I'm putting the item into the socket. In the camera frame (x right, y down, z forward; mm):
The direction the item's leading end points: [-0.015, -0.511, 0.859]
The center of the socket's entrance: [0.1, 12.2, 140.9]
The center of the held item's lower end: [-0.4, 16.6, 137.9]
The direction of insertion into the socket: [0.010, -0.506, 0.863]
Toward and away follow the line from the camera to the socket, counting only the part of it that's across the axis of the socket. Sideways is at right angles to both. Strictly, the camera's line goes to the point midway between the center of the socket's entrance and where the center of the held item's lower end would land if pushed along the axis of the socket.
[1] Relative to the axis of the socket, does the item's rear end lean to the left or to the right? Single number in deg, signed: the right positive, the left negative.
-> 1.4

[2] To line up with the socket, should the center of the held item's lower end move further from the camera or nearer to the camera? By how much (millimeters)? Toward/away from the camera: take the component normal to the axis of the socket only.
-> 2.3 mm nearer

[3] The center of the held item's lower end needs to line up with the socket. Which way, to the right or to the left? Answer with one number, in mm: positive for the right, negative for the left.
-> 0.5
